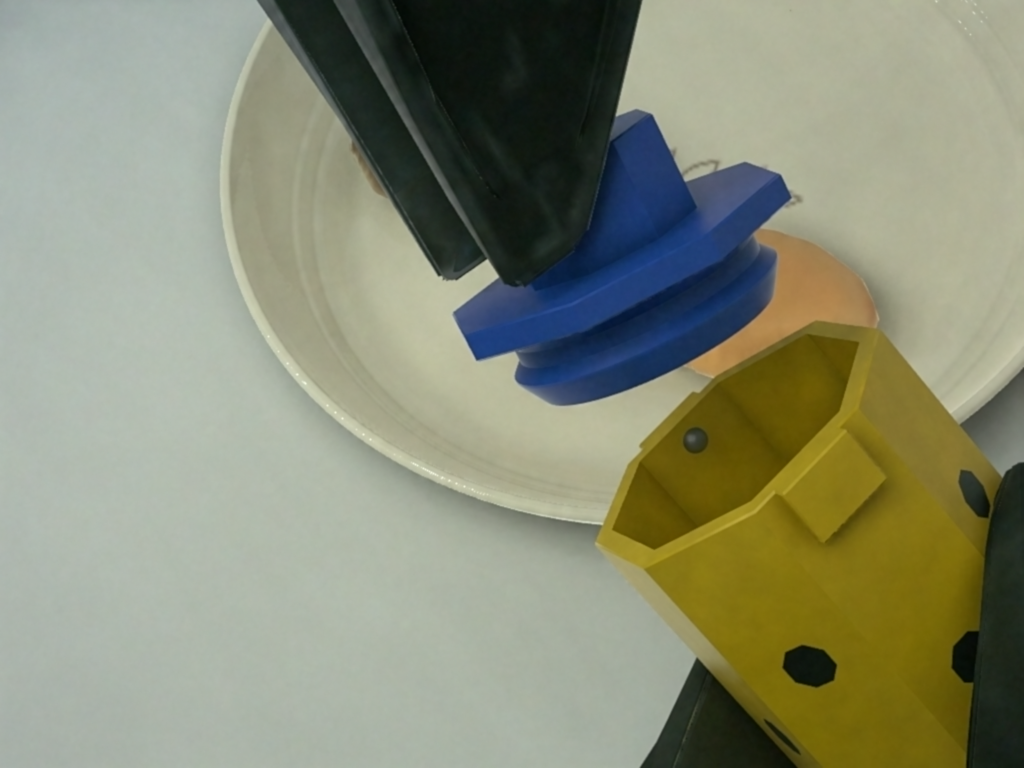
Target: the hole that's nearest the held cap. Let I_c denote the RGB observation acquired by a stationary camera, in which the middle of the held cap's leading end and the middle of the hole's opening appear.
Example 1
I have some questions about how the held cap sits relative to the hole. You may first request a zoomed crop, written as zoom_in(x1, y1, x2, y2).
zoom_in(340, 60, 930, 650)
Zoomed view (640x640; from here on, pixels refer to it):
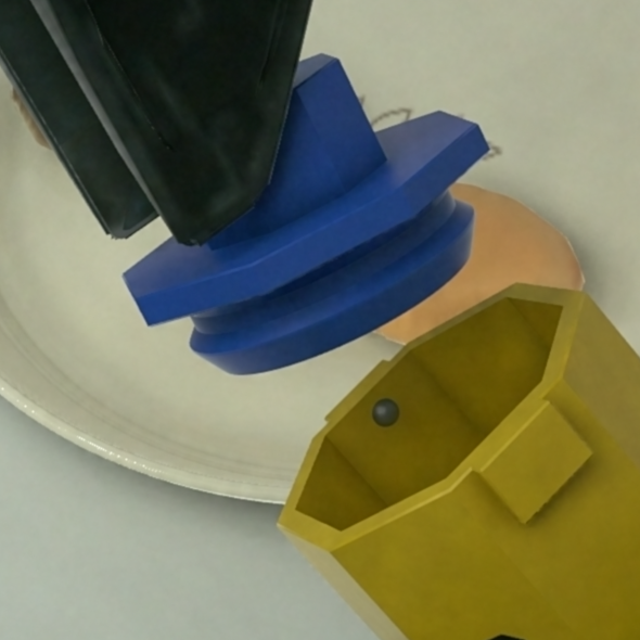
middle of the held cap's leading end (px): (345, 306)
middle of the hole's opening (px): (425, 410)
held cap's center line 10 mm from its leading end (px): (310, 236)
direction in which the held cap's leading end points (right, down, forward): [0.45, 0.87, 0.22]
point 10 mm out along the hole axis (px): (377, 353)
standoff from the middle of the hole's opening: 18 mm
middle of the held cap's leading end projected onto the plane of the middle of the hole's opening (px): (432, 407)
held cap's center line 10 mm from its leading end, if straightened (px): (294, 248)

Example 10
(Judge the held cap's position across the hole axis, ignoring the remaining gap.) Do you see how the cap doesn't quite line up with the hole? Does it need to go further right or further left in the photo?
It needs to go further left.

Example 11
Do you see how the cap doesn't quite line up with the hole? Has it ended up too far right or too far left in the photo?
It's ended up too far right.

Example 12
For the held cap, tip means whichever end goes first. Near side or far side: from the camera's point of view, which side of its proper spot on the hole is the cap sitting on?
Near side

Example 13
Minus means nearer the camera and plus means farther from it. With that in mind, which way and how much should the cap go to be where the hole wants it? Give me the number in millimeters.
+1 mm

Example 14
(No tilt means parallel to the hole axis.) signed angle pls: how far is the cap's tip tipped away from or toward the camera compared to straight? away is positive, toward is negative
-3°

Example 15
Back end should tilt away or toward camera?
toward

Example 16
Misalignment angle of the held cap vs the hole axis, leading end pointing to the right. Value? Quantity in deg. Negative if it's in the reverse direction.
-14
